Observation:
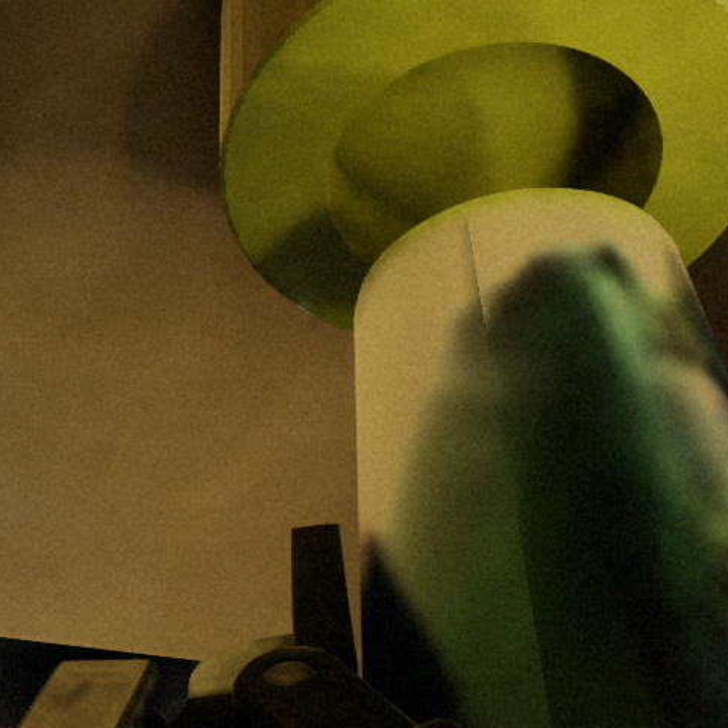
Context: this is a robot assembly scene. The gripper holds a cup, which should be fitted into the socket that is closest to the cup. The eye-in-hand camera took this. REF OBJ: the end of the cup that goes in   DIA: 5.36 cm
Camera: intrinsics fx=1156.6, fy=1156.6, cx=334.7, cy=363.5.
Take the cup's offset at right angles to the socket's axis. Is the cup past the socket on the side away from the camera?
Yes

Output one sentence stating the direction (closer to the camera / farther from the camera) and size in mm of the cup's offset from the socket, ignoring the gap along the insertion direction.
The cup is 5.0 mm farther from the camera.

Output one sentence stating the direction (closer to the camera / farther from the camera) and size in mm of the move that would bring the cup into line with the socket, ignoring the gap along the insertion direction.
Move it 5.0 mm closer to the camera.

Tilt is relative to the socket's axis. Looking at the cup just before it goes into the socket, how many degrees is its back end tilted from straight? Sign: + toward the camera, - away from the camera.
-4.1°

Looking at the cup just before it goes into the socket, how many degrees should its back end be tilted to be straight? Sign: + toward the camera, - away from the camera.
+4.1°
